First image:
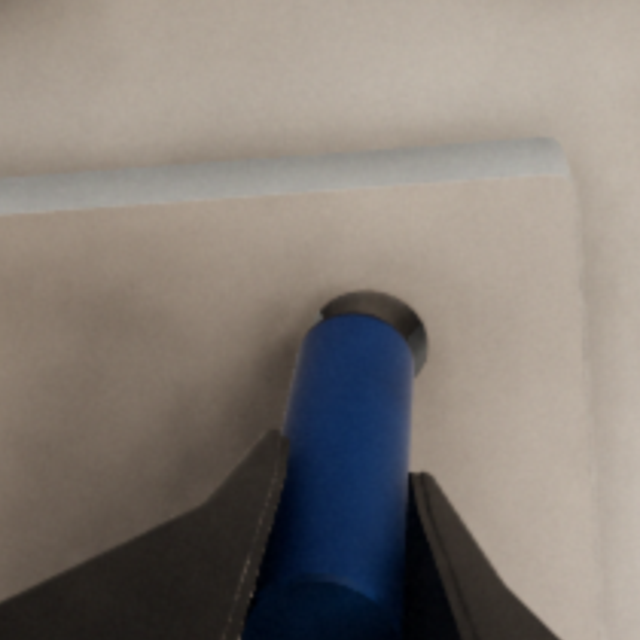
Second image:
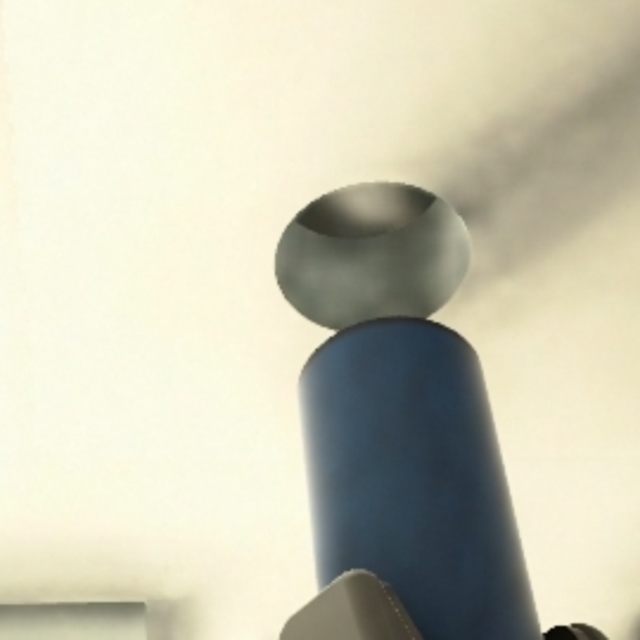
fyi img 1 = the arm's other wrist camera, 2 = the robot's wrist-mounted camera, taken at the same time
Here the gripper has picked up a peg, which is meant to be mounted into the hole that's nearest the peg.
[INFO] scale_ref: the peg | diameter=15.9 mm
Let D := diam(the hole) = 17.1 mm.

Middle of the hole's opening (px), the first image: [367, 345]
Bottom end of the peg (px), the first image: [355, 362]
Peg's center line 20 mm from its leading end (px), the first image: [344, 452]
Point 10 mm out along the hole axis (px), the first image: [363, 383]
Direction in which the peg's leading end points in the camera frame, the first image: [0.07, -0.32, 0.94]
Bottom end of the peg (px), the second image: [389, 383]
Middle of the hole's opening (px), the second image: [373, 261]
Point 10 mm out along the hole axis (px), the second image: [384, 336]
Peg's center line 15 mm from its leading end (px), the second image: [410, 513]
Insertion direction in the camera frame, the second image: [-0.06, -0.66, 0.75]
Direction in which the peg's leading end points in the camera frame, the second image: [-0.06, -0.66, 0.75]
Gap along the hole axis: 11.3 mm
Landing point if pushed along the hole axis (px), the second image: [376, 296]
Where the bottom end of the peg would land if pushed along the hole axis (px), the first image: [360, 320]
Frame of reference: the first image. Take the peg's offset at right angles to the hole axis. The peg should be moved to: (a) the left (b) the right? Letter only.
b
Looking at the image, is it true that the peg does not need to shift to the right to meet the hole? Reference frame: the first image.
No
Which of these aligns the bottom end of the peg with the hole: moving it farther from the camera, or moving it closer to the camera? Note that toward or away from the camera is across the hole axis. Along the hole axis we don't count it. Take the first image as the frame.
Farther
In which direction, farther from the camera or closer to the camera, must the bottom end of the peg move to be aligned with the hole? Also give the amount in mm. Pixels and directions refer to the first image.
3.9 mm farther
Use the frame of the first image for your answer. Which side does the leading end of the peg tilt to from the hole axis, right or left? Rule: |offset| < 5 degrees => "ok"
ok
